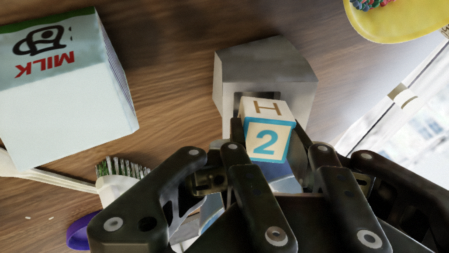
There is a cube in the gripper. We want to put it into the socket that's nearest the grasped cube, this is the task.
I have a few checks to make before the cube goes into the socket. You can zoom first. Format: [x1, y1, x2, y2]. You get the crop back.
[200, 70, 310, 180]
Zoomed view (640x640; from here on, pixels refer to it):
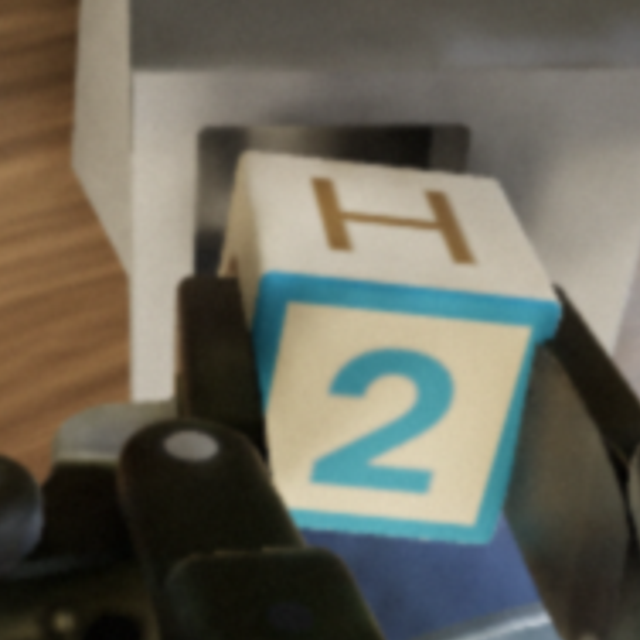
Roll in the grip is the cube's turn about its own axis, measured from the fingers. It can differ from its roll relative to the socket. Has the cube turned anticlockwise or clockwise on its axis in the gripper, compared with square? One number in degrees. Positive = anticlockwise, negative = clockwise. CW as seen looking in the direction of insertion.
-4.8
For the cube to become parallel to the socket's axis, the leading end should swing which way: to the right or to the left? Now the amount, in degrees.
Right, 2.3°
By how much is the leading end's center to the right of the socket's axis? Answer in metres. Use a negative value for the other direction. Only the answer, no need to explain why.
0.002
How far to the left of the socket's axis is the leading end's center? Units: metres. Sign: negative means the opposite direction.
-0.002
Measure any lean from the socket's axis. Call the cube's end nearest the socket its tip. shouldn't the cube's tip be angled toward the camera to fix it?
yes
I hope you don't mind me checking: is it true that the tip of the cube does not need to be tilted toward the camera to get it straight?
No
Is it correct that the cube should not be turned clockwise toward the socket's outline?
Yes
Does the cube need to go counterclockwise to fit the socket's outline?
Yes
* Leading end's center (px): (344, 277)
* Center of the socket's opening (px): (324, 235)
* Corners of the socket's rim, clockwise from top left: (197, 126), (473, 124), (437, 332), (191, 335)
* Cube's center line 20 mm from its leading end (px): (369, 365)
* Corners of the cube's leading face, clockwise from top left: (239, 145), (499, 175), (440, 397), (200, 373)
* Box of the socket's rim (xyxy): [191, 124, 473, 335]
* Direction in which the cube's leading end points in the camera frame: [-0.02, -0.50, 0.86]
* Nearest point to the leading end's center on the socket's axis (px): (332, 282)
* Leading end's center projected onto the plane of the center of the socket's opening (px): (335, 231)
